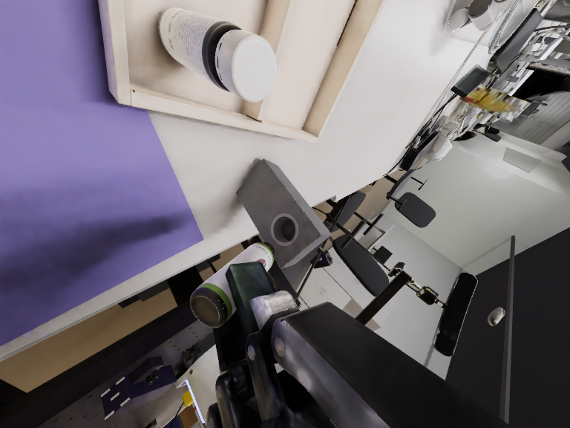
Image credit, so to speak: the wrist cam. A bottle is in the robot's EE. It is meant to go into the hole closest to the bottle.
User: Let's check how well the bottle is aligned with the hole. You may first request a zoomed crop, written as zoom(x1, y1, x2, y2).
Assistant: zoom(130, 150, 310, 330)
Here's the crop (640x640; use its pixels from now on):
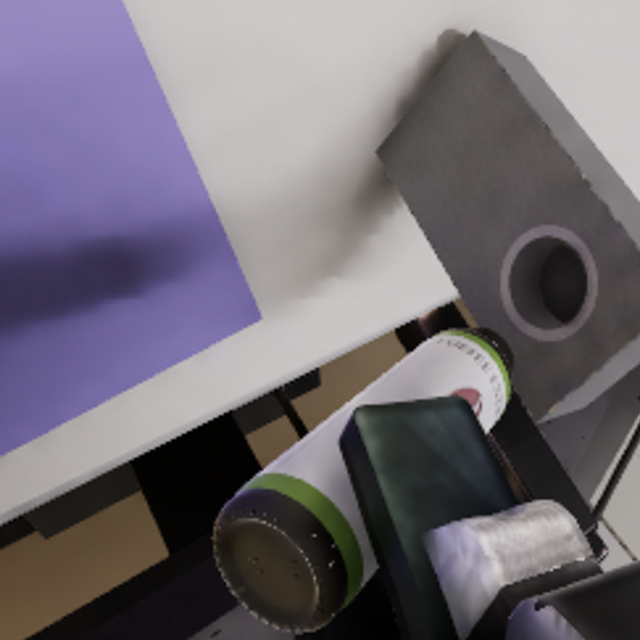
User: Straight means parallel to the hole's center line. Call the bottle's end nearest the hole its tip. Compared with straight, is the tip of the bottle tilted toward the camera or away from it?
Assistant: The tip is tilted 9° away from the camera.
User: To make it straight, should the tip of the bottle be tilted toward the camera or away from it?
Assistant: The tip should be tilted 9° toward the camera.
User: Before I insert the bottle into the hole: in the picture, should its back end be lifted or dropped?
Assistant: Lifted
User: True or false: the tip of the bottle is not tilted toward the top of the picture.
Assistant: False
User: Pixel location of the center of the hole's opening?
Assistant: (546, 282)
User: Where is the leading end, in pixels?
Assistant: (483, 357)
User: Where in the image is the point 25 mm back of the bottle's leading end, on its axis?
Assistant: (430, 411)
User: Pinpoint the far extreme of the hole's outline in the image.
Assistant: (509, 287)
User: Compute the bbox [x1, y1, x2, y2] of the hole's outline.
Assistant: [509, 236, 587, 329]
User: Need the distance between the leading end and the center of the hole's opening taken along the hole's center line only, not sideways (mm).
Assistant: 29
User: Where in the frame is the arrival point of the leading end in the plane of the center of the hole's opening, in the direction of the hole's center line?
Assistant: (548, 347)
